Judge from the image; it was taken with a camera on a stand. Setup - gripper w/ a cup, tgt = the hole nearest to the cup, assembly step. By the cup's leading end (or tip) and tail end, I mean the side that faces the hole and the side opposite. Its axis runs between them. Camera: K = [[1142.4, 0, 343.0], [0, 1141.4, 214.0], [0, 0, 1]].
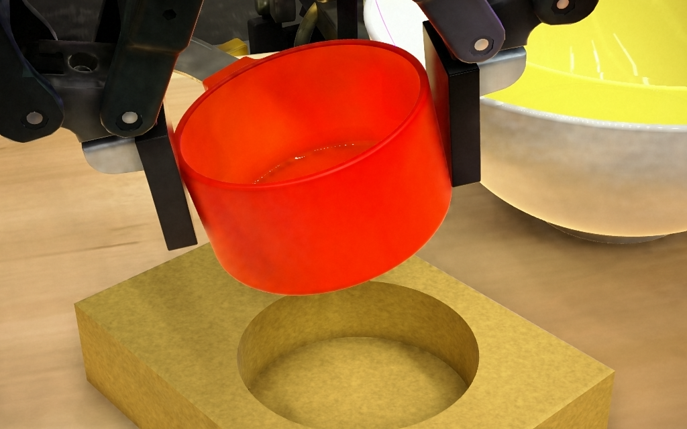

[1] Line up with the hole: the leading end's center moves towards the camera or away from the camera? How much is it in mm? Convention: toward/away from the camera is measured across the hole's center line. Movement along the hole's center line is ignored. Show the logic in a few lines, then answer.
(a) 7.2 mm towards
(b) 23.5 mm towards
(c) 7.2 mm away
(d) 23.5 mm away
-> Leading end at [333, 218], hole at [357, 350]
Gap along the axis ≈ 36.4 mm
Pushed straight in, it lands at [336, 333]
Its miss has a component of 16.7 px away from the camera
Scale that way ≈ 2.33 px/mm
Offset = 16.7 / 2.33 = 7.2 mm
Final answer: a
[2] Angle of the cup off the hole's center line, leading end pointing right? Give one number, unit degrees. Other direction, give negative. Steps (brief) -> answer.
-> Leading end at [333, 218]
30 mm back along its center line: [301, 119]
If it were straight, that would be at [331, 111]
The difference has a component of 30.6 px left
At about 4.22 px/mm, that's 30.6 / 4.22 = 7.3 mm
Its tail end leans asin(7.3 / 30) = 14° that way, so its leading end points right
Final answer: 14
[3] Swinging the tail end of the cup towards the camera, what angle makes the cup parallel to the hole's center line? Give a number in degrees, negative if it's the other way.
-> -5
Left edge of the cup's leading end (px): [219, 242]
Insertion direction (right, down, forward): [0.01, 0.85, 0.52]
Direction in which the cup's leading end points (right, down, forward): [0.25, 0.78, 0.57]
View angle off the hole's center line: 52 degrees
